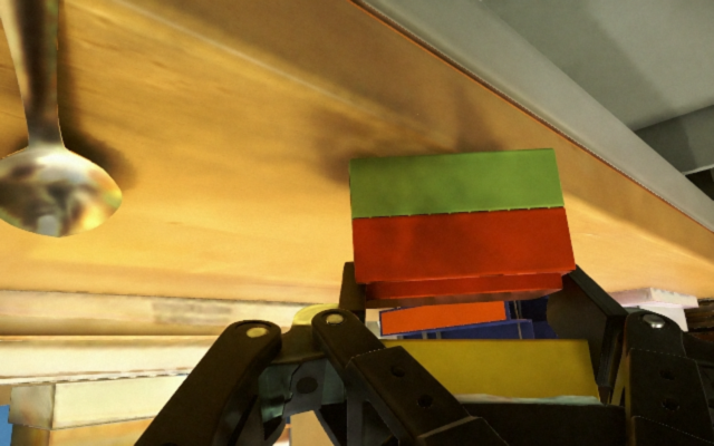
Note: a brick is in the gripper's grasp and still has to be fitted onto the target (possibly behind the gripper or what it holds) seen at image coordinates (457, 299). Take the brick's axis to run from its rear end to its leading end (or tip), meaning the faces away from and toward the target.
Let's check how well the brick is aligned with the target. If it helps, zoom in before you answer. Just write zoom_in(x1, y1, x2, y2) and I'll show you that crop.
zoom_in(340, 76, 710, 446)
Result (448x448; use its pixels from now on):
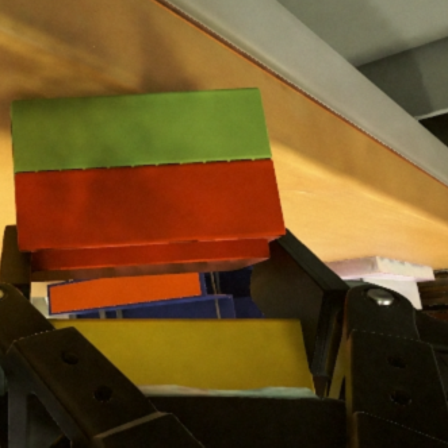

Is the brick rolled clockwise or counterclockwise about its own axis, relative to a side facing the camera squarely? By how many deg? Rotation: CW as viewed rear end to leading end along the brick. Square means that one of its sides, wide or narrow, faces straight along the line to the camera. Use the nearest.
12° clockwise

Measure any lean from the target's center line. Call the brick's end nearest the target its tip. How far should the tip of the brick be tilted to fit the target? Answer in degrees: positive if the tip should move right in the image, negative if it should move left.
-2°

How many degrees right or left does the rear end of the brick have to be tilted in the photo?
2° right.

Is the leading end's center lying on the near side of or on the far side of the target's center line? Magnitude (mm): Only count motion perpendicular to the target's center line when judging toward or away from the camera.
Hard to tell from this view: probably between 5.0 mm to the near side and 9.0 mm to the far side. I'd look again from closer, or from another side.

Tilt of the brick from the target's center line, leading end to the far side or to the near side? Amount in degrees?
8° to the far side

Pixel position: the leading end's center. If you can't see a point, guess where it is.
(149, 329)

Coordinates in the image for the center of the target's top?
(142, 270)

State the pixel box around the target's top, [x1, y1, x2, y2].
[28, 256, 276, 282]

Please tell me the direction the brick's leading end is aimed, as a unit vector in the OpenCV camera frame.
[0.00, -0.92, 0.39]

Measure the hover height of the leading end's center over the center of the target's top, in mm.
14.7

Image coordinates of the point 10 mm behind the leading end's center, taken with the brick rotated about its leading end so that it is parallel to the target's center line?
(153, 370)

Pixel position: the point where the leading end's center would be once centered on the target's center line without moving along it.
(149, 329)

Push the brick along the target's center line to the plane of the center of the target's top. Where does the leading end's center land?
(142, 270)

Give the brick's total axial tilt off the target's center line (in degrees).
8
